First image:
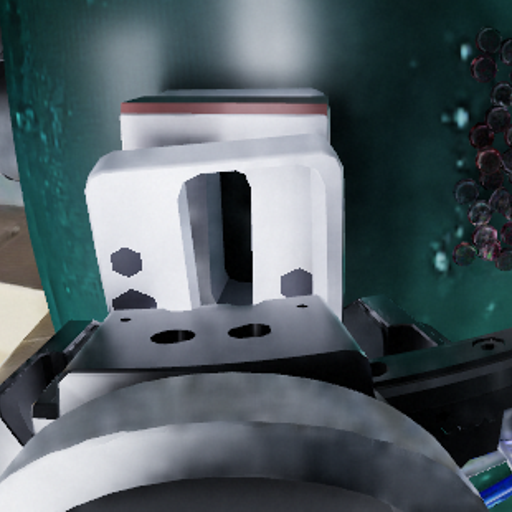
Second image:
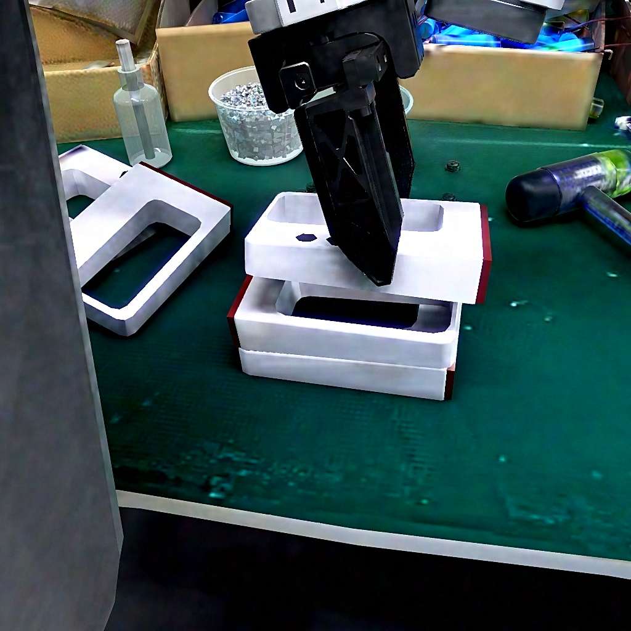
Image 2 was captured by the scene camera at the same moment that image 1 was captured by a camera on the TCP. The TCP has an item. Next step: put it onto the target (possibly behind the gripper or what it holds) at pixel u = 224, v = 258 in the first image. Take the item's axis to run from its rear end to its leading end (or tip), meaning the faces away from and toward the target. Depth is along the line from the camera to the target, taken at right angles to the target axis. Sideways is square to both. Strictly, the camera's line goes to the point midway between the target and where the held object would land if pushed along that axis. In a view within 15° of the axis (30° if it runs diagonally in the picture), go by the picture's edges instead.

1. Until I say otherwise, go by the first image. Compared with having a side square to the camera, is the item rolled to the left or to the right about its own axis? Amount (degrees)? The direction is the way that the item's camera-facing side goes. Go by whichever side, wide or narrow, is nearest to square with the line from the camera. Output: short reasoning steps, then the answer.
Across its leading end, its midline runs from [122, 303] to [332, 285]
Square to the camera, that would run from [121, 299] to [331, 289]
So it's rolled about 3° to the left
Answer: 3° left
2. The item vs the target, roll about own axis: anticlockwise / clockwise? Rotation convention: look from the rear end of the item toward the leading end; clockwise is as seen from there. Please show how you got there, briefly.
Across its leading end, its midline runs from [122, 303] to [332, 285]
Matched to the target, that would run from [121, 299] to [331, 289]
So it's rolled about 3° anticlockwise
Answer: anticlockwise
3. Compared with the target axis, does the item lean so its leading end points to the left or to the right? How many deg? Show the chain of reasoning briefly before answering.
Leading end at [227, 297]
10 mm back along its center line: [227, 315]
If it were straight, that would be at [219, 314]
The difference has a component of 8.0 px to the right
At about 3.38 px/mm, that's 8.0 / 3.38 = 2.4 mm
Its rear end leans asin(2.4 / 10) = 14° that way, so its leading end points to the left
Answer: 14° left
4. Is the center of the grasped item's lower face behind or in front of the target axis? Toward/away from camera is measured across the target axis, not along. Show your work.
The first image: leading end at [227, 297], target at [224, 258]
The second image: leading end at [368, 257], target at [352, 281]
Let g be the gap along the axis, d the offset away from the first image's camera, and s the offset to the right in the first image
s ≈ 6.0 mm
In the first image it looks 10.7 mm out along the axis: 0.5 g + 0.86 d - 0.03 s = 10.7
In the second image it looks 10.9 mm out along the axis: 0.77 g - 0.36 d + 0.52 s = 10.9
Solving: g = 12.6 mm, d = 5.3 mm
Answer: behind
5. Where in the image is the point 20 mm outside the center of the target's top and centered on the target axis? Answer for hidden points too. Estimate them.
[209, 288]
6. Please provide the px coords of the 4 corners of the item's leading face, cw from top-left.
[93, 152], [330, 131], [328, 396], [148, 410]
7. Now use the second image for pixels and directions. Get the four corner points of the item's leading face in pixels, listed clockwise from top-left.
[278, 219], [480, 242], [483, 305], [241, 274]
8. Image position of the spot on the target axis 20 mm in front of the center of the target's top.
[351, 247]
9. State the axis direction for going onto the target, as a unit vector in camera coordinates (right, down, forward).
[0.06, 0.74, 0.67]
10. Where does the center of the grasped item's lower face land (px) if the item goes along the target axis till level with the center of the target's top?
[369, 278]
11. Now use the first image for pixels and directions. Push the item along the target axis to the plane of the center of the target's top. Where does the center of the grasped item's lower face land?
[235, 277]
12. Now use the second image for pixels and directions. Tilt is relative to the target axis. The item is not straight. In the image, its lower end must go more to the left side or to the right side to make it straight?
right
